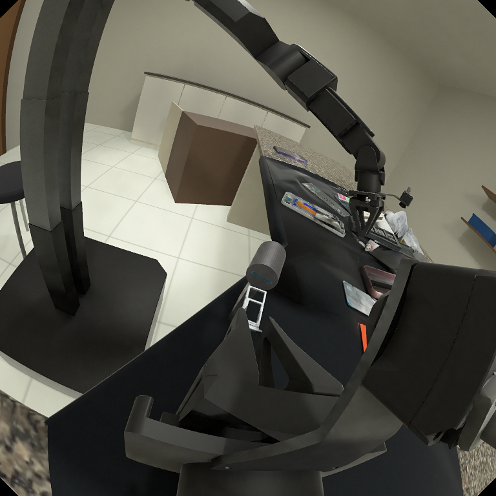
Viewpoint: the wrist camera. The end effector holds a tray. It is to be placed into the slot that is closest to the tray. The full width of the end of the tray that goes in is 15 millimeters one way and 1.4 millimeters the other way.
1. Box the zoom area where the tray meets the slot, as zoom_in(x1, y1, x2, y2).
zoom_in(210, 250, 310, 350)
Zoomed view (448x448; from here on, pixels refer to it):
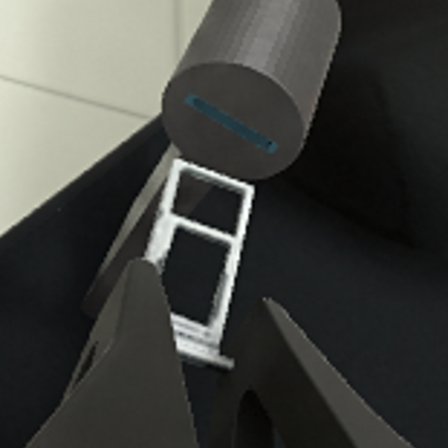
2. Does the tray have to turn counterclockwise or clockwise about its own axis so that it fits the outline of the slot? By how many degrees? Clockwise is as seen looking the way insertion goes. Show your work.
Across its leading end, its midline runs from (173, 157) to (253, 188)
Matched to the slot, that would run from (173, 157) to (253, 188)
So it's rolled about 0°
Answer: 0 degrees
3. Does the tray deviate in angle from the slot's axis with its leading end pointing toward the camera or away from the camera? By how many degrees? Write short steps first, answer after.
Leading end at (213, 173)
20 mm back along its center line: (188, 281)
If it were straight, that would be at (178, 254)
The difference has a component of 26.2 px away from the camera
At about 4.28 px/mm, that's 26.2 / 4.28 = 6.1 mm
Its rear end leans asin(6.1 / 20) = 18° that way, so its leading end points toward the camera
Answer: Toward, 18 degrees
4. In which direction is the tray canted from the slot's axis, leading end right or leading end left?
Left
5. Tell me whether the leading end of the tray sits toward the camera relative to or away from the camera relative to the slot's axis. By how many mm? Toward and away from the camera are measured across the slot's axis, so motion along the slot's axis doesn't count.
Toward, 0.3 mm
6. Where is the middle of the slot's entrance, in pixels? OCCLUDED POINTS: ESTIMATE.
(231, 123)
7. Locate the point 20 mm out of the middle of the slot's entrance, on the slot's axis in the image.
(199, 195)
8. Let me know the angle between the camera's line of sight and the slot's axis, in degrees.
40 degrees
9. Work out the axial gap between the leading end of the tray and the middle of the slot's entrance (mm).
14.0 mm
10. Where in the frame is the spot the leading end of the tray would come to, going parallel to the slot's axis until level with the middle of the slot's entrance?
(235, 123)
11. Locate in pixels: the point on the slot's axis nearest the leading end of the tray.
(209, 172)
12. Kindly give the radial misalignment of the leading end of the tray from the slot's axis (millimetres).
0.7 mm
